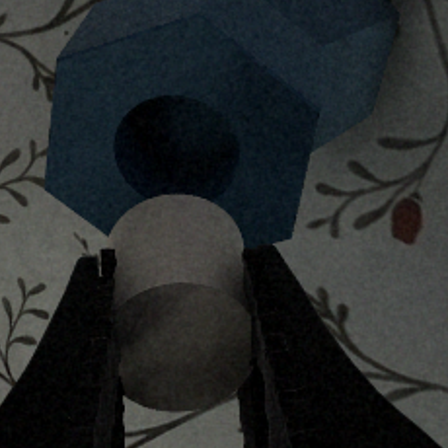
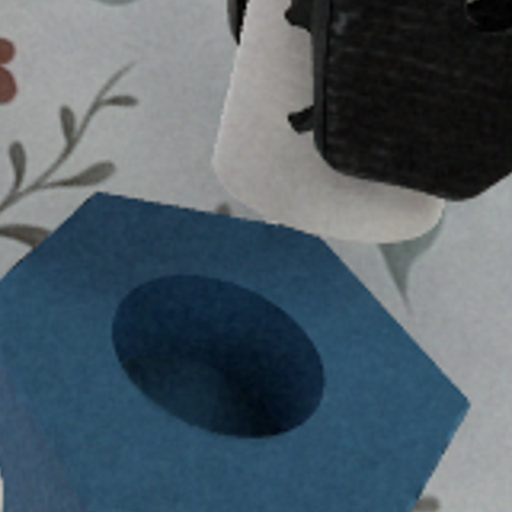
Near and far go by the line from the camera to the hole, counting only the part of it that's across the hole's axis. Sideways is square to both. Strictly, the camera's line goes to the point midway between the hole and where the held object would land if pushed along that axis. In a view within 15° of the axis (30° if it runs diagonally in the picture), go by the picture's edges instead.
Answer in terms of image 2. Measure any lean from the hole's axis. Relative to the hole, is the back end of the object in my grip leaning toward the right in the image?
No

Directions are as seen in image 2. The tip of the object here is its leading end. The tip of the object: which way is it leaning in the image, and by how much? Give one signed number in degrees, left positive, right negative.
-6.0°

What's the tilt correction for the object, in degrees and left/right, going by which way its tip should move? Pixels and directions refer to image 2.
6.0° left

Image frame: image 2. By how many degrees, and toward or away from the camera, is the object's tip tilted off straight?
8.8 degrees, toward the camera.

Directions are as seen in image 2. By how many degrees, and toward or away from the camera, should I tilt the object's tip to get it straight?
8.8 degrees, away from the camera.

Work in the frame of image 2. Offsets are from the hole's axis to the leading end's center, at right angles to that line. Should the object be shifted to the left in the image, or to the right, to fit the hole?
It should be shifted to the left.

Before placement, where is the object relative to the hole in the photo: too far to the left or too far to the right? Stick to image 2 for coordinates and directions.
It's too far to the right.

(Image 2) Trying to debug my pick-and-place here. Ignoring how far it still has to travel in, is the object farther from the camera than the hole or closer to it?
Farther
